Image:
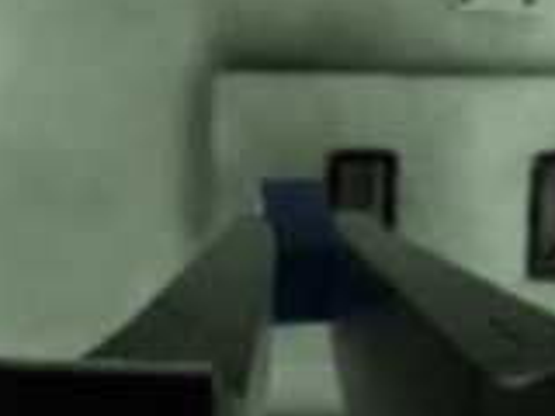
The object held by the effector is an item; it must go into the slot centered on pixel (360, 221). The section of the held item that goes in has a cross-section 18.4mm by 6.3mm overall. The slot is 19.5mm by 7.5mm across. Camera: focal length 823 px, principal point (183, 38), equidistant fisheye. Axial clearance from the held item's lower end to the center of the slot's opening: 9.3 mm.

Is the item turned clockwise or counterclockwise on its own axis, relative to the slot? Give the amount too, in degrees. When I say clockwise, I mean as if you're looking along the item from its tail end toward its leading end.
Counterclockwise, 3°
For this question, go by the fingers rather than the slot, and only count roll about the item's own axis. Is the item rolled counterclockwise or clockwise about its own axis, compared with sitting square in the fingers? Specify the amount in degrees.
Counterclockwise, 1°
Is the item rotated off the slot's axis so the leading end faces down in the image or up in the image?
Up
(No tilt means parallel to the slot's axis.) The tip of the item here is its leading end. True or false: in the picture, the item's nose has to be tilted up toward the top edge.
False
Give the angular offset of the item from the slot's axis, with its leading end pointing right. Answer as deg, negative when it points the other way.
-1
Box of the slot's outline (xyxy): [335, 162, 384, 278]
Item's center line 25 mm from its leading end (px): (302, 282)
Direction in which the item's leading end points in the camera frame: [0.03, -0.03, 1.00]
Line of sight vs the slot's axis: 13°
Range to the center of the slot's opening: 13.8 cm
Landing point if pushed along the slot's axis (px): (280, 222)
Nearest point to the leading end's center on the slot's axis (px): (370, 229)
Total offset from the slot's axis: 1.3 cm
